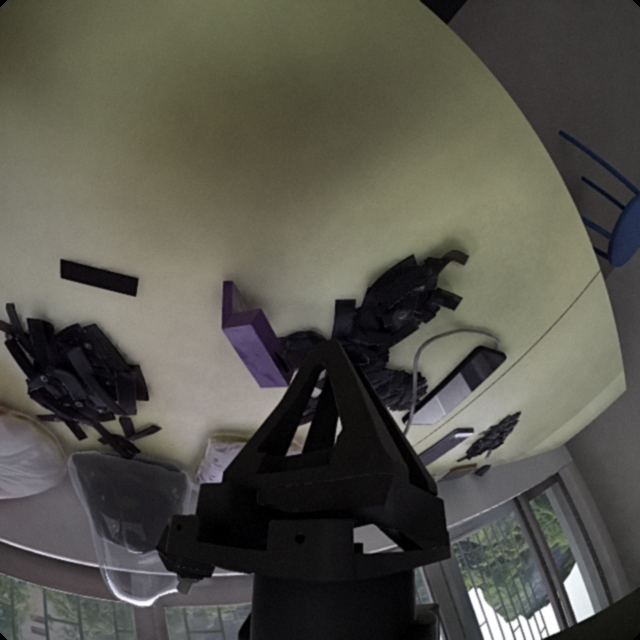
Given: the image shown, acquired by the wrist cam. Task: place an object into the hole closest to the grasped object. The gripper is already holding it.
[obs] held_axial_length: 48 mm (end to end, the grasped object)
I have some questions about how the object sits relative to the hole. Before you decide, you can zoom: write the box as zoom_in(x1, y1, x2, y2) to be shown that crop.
zoom_in(250, 300, 400, 450)
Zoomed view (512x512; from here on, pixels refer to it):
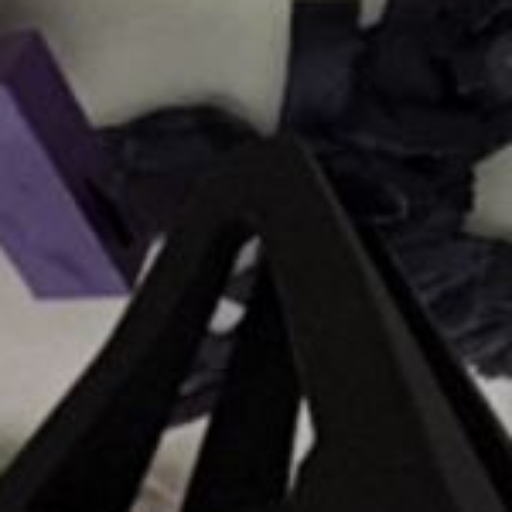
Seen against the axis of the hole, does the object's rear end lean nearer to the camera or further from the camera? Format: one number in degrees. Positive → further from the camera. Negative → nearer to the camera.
-10
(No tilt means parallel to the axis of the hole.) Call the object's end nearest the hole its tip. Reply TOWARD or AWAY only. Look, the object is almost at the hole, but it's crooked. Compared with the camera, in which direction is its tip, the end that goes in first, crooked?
AWAY
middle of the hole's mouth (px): (109, 210)
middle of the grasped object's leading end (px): (126, 208)
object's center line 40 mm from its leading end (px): (340, 191)
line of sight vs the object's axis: 50°
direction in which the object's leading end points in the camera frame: [-0.83, 0.14, 0.55]
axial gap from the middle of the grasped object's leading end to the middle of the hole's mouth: 3.0 mm
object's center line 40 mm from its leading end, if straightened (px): (358, 187)
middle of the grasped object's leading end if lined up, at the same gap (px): (124, 208)
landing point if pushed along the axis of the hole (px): (111, 209)
